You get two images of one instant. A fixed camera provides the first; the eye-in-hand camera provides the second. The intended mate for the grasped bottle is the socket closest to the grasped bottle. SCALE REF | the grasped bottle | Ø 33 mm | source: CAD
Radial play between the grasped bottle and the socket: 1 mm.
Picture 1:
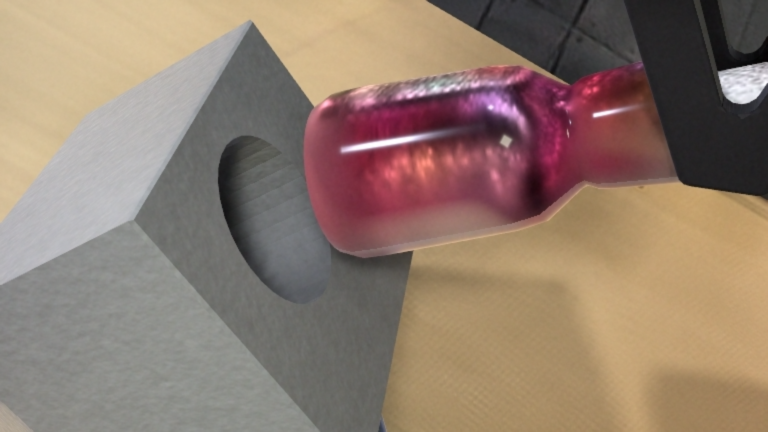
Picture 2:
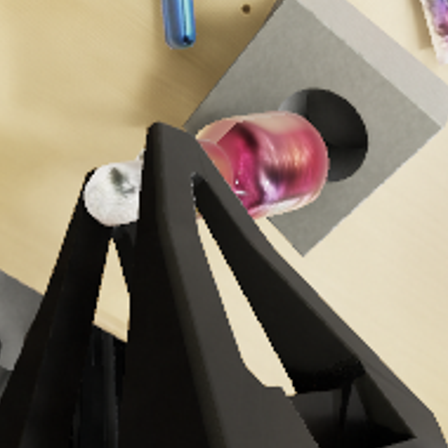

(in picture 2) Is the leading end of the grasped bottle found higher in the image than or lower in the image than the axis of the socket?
lower

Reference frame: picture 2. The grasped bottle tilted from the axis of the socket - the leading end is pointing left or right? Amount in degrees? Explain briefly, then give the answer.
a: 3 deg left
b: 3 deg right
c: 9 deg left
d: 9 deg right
Leading end at [289, 157]
50 mm back along its center line: [205, 175]
If it were straight, that would be at [227, 217]
The difference has a component of 25.9 px left
At about 3.24 px/mm, that's 25.9 / 3.24 = 8.0 mm
Its back end leans asin(8.0 / 50) = 9° that way, so its leading end points right
Final answer: d

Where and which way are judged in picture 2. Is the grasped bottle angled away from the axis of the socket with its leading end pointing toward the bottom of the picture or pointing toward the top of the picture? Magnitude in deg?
11 deg down
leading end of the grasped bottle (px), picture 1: [334, 178]
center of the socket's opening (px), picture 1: [278, 218]
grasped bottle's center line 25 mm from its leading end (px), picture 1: [454, 157]
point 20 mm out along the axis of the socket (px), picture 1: [363, 178]
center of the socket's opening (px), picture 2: [318, 135]
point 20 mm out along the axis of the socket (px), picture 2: [301, 152]
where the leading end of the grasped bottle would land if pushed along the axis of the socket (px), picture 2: [299, 148]
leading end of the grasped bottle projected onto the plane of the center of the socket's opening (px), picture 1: [294, 197]

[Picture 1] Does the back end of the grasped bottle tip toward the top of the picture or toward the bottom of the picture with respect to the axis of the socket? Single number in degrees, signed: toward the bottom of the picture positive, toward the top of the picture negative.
14
